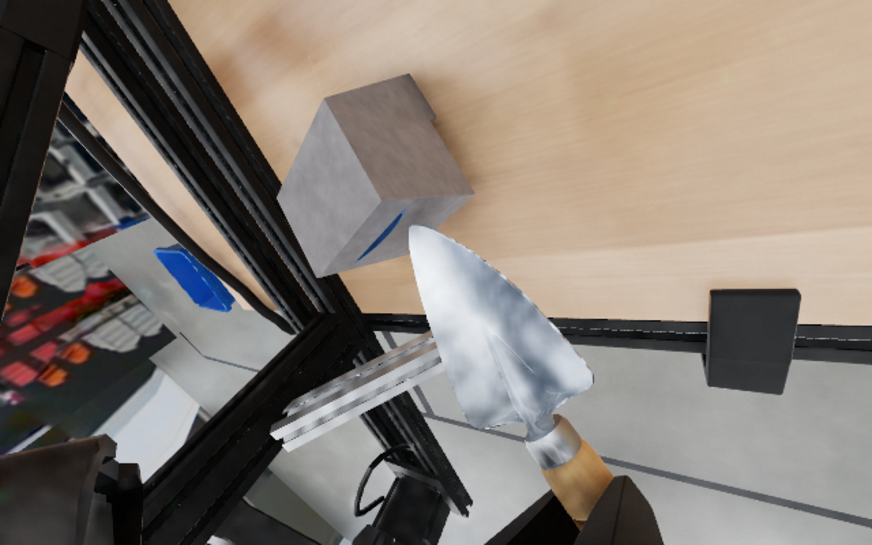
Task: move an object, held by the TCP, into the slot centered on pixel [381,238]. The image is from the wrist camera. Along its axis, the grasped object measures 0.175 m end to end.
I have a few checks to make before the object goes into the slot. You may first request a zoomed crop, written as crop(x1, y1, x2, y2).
crop(250, 30, 760, 540)
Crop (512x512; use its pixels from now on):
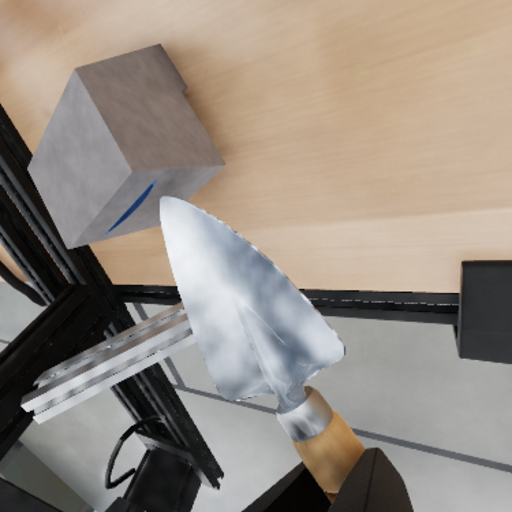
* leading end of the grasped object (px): [161, 197]
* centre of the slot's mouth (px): [132, 209]
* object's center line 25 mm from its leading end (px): [201, 253]
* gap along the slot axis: 2.8 mm
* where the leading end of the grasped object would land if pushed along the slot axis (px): [157, 190]
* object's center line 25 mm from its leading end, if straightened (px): [196, 257]

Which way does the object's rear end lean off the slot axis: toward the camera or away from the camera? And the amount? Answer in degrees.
4° toward

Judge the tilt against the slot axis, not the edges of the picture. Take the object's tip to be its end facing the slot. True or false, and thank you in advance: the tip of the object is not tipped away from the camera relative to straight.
False

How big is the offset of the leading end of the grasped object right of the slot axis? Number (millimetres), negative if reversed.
11.4

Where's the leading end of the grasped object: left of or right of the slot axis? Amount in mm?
11.4 mm right

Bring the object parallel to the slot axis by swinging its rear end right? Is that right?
no

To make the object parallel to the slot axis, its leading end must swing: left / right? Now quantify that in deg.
5° right

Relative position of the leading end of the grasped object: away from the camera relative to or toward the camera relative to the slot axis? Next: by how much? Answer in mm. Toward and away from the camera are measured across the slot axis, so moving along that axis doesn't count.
3.9 mm toward

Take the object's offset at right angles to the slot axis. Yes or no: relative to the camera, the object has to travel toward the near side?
No
